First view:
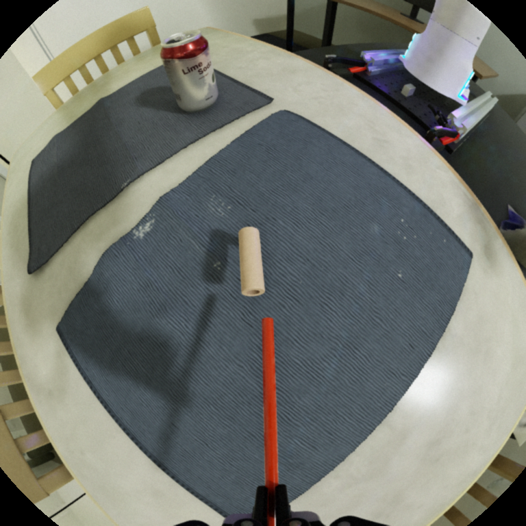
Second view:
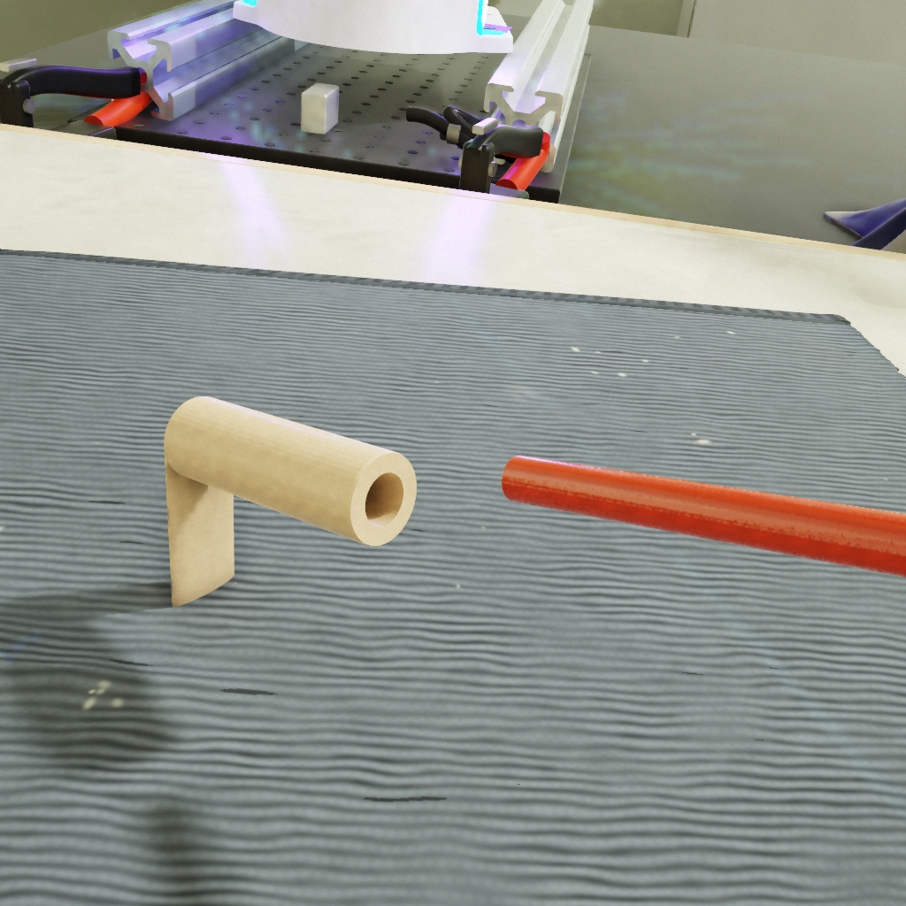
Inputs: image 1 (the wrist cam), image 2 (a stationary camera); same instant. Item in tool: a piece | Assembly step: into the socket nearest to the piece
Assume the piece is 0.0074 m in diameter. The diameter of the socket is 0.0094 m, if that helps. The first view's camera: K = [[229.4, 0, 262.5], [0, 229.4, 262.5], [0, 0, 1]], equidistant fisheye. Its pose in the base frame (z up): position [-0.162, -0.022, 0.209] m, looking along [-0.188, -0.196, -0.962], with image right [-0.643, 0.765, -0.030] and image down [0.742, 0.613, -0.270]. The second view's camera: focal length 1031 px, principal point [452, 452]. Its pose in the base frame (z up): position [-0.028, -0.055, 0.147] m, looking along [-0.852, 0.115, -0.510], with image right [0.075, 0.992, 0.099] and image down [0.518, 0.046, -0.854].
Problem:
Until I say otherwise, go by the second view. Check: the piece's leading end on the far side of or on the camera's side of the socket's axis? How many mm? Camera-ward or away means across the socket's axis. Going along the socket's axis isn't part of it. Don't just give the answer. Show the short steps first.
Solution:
The second view: leading end at [516, 478], socket at [384, 499]
The first view: leading end at [267, 319], socket at [253, 292]
Let g be the gap along the axis, d the offset away from the second view's camera, and s the offset downward in the second view
s ≈ -9.7 mm
In the second view it looks 18.7 mm out along the axis: 0.77 g + 0.64 d + 0.02 s = 18.7
In the first view it looks 7.7 mm across the axis (right is positive): 0.87 d - 0.49 s = 7.7
Solving: g = 21.7 mm, d = 3.4 mm
Final answer: Far side, 3.4 mm
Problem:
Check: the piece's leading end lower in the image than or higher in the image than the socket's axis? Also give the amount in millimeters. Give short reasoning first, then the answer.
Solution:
Leading end at [516, 478], socket at [384, 499]
Gap along the axis ≈ 21.8 mm
Pushed straight in, it lands at [414, 448]
Its miss has a component of 57.3 px up in the image
Scale that way ≈ 5.9 px/mm
Offset = 57.3 / 5.9 = 9.7 mm
Final answer: Higher, 9.7 mm
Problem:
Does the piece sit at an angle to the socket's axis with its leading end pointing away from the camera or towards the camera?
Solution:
Away
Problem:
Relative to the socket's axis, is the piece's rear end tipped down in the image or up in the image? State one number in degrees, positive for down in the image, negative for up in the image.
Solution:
-5
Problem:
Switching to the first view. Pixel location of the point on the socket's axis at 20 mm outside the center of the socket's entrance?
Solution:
[255, 320]
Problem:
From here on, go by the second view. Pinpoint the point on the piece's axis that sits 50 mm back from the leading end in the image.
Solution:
[818, 530]
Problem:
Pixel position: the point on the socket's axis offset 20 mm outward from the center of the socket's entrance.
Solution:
[477, 531]
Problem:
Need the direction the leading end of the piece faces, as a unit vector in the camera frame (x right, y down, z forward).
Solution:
[-0.71, -0.11, 0.70]
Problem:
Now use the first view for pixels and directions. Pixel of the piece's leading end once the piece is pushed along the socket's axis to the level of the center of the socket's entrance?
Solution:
[264, 287]
